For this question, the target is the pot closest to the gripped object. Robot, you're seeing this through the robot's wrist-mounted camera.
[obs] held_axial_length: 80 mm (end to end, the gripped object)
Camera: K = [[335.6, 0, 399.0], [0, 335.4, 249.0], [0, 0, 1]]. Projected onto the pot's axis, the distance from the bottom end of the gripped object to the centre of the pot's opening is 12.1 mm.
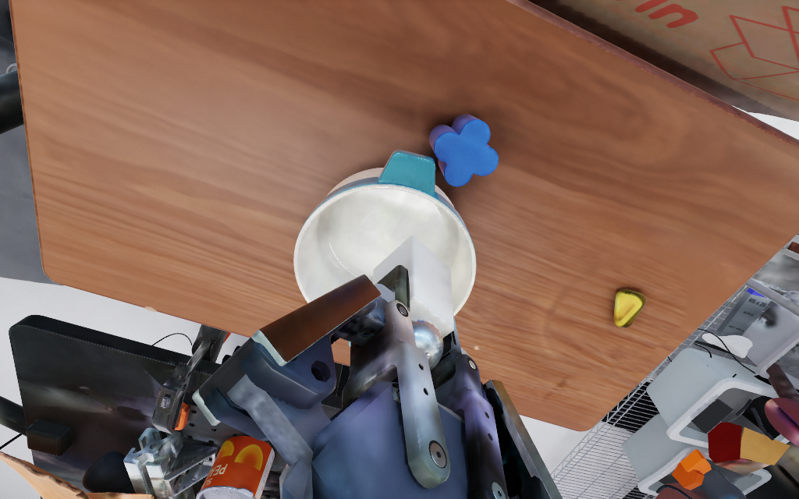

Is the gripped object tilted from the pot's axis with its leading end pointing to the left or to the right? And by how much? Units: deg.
0 degrees
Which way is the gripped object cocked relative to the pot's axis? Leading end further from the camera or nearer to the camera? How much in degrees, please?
0 degrees
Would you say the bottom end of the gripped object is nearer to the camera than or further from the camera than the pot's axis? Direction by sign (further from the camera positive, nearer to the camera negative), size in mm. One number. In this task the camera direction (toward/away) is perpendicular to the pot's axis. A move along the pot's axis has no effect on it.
-11.4
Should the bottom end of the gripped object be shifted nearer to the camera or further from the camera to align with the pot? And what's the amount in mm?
further, 11.4 mm
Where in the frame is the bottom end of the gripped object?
(412, 269)
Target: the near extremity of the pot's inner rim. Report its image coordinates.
(385, 189)
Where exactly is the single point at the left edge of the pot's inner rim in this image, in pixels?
(297, 271)
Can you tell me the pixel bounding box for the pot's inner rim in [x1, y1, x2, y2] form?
[297, 189, 472, 339]
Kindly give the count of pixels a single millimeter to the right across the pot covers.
1.5
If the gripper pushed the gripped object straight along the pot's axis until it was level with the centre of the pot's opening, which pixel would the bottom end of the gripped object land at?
(411, 259)
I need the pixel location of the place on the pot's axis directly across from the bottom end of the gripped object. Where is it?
(384, 283)
